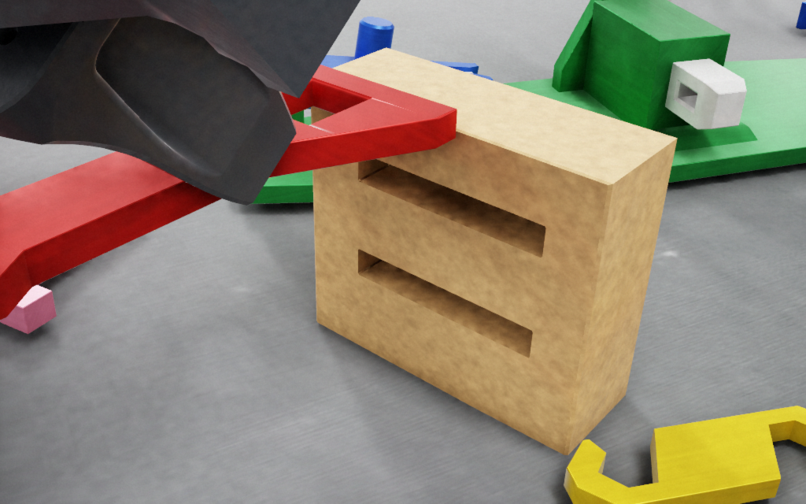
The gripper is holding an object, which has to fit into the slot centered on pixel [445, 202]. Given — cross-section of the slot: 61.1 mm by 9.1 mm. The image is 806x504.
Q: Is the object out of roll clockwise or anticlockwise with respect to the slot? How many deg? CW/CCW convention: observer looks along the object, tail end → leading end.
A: anticlockwise, 1°

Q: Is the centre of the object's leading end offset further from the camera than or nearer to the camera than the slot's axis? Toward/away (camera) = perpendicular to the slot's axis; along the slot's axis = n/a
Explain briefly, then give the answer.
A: Leading end at (364, 92), slot at (445, 202)
Gap along the axis ≈ 3.4 mm
Pushed straight in, it lands at (372, 89)
Its miss has a component of 14.3 px further from the camera
Scale that way ≈ 2.7 px/mm
Offset = 14.3 / 2.7 = 5.3 mm
Final answer: further

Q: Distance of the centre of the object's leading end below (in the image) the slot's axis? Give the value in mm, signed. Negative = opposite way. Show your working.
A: Leading end at (364, 92), slot at (445, 202)
Gap along the axis ≈ 3.4 mm
Pushed straight in, it lands at (372, 89)
Its miss has a component of 133.4 px toward the top of the picture
Scale that way ≈ 3.82 px/mm
Offset = 133.4 / 3.82 = 34.9 mm
Final answer: -34.9

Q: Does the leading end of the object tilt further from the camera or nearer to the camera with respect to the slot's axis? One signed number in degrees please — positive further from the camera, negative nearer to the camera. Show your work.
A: If it were straight, the object would be seen about 46° from end-on
It's seen about 46° from end-on
Its tail end leans 46 - 46 = 0°
Final answer: 0

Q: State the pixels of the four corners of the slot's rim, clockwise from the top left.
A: (358, 151), (546, 226), (542, 258), (358, 181)

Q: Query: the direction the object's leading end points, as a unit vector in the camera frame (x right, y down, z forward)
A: [0.63, -0.39, 0.67]

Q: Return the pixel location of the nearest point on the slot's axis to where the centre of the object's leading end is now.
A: (437, 206)

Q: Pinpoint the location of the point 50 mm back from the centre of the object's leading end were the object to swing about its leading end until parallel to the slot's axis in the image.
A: (217, 154)

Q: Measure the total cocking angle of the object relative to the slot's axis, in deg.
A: 0°
